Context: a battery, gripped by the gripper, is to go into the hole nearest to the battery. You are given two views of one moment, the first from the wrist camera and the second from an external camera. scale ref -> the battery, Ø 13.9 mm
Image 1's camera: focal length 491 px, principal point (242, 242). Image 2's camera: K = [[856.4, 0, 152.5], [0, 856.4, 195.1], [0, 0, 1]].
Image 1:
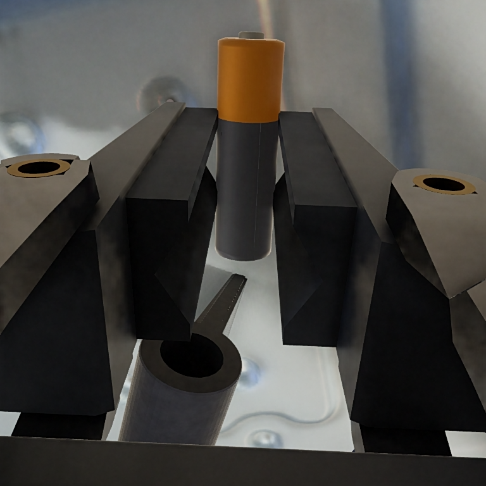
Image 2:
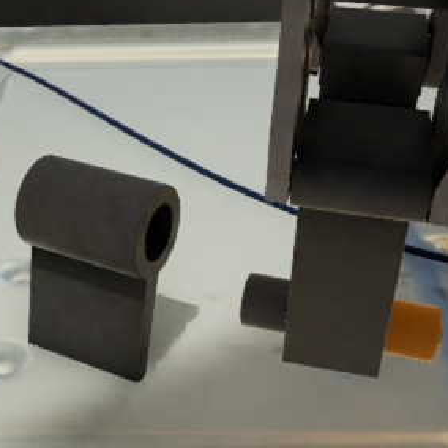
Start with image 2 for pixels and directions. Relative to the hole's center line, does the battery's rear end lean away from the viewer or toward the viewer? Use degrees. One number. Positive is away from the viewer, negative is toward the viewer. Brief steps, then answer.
If it were straight, the battery would be seen about 73° from end-on
It's seen about 86° from end-on
Its rear end leans 86 - 73 = 13° away from the viewer, so its leading end points toward the viewer
Answer: 13
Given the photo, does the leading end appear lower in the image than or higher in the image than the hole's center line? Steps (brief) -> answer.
Leading end at (243, 298), hole at (159, 232)
Gap along the axis ≈ 27.8 mm
Pushed straight in, it lands at (150, 269)
Its miss has a component of 37.8 px toward the bottom of the picture
Scale that way ≈ 3.63 px/mm
Offset = 37.8 / 3.63 = 10.4 mm
Answer: lower
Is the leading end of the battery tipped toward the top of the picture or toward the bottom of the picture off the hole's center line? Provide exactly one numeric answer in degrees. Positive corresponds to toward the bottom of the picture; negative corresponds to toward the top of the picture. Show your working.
Leading end at (243, 298)
50 mm back along its center line: (439, 335)
If it were straight, that would be at (436, 357)
The difference has a component of 21.1 px toward the top of the picture
At about 4.09 px/mm, that's 21.1 / 4.09 = 5.2 mm
Its rear end leans asin(5.2 / 50) = 6° that way, so its leading end points toward the bottom of the picture
Answer: 6
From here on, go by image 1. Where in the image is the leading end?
(242, 251)
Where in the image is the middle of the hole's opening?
(192, 353)
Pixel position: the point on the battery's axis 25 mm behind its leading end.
(246, 153)
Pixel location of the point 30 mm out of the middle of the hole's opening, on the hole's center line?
(221, 256)
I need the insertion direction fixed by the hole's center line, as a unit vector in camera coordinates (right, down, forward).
[-0.27, 0.85, 0.45]
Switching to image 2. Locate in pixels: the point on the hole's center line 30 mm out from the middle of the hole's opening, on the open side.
(260, 261)
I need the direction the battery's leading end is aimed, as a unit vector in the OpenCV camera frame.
[-0.97, -0.16, 0.19]
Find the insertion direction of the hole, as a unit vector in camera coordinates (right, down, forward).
[-0.88, -0.23, 0.41]
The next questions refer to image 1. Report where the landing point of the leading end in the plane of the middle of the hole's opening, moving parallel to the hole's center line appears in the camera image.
(215, 336)
